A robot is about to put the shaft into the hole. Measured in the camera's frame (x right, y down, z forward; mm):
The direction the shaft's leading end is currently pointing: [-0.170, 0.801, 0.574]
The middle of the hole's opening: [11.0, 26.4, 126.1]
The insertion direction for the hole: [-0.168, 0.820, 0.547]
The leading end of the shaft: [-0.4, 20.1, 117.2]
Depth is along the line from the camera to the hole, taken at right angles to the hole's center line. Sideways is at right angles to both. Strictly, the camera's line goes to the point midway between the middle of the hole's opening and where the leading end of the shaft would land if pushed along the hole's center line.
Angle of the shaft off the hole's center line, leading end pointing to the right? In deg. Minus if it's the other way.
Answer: -0.5

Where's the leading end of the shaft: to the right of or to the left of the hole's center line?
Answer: left

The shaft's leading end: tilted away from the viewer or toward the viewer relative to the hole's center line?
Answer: away

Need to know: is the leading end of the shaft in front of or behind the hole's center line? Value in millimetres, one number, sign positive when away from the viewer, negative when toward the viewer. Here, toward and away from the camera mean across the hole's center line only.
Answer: -6.6
